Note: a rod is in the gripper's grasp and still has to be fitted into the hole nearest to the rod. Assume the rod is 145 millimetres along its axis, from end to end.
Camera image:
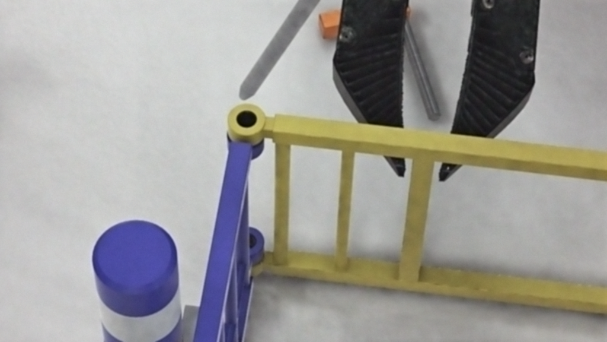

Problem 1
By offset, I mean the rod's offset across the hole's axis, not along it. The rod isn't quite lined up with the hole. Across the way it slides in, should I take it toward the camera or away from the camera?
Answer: away
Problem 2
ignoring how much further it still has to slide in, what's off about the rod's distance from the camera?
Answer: it's too close
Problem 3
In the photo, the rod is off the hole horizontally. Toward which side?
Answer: The left side
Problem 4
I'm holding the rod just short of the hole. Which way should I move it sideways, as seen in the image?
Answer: Right.
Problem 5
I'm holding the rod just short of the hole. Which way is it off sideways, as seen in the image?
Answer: Left.
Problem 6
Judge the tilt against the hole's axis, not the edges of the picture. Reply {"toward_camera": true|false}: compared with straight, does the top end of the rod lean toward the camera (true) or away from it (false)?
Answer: {"toward_camera": true}
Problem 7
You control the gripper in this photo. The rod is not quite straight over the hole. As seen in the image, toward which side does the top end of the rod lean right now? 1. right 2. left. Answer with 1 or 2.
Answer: 1
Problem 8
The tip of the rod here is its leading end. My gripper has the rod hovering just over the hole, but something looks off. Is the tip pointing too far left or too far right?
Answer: Too far left.
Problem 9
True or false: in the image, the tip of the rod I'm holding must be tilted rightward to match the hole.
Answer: True
